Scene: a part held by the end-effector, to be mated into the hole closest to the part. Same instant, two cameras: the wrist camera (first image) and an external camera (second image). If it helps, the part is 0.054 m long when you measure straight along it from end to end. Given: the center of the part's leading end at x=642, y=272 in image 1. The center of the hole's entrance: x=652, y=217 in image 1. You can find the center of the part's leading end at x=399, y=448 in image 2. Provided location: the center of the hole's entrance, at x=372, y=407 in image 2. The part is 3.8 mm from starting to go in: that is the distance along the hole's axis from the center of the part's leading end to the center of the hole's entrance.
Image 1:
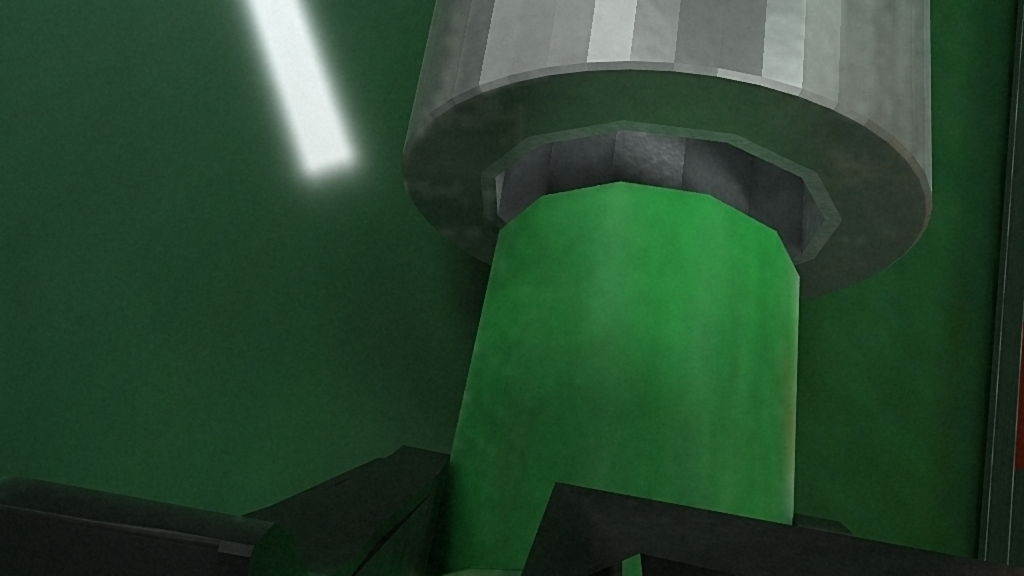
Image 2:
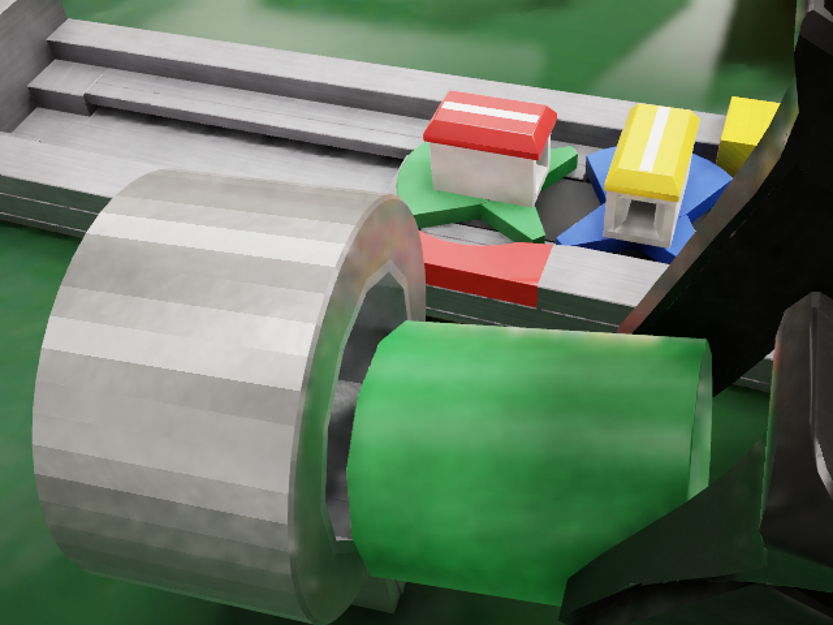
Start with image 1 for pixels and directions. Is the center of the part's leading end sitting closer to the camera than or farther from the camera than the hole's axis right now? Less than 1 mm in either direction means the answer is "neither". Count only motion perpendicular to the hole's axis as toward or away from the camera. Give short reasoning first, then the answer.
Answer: Image 1: leading end at x=642, y=272, hole at x=652, y=217
Image 2: leading end at x=399, y=448, hole at x=372, y=407
Let g be the gap along the axis, d the offset away from image 1's camera, and s the offset to the right in image 1
s ≈ -0.7 mm
In image 1 it looks 8.8 mm out along the axis: 0.9 g + 0.44 d = 8.8
In image 2 it looks 6.6 mm across the axis (down is positive): 0.5 d - 0.86 s = 6.6
Solving: g = 3.9 mm, d = 12.0 mm
Final answer: Farther
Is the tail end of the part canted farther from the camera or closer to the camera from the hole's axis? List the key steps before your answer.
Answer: If it were straight, the part would be seen about 67° from end-on
It's seen about 58° from end-on
Its tail end leans 67 - 58 = 9° closer to the camera, so its leading end points farther from the camera
Final answer: Closer
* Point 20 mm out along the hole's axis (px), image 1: x=639, y=345
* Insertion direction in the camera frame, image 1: [0.15, -0.92, 0.36]
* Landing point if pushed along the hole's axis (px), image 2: x=379, y=444
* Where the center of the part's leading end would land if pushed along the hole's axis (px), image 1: x=644, y=250
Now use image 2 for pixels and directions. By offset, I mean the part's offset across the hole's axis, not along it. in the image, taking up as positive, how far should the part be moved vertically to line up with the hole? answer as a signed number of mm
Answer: +6.4 mm
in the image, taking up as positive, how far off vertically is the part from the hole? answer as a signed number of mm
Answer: -6.4 mm
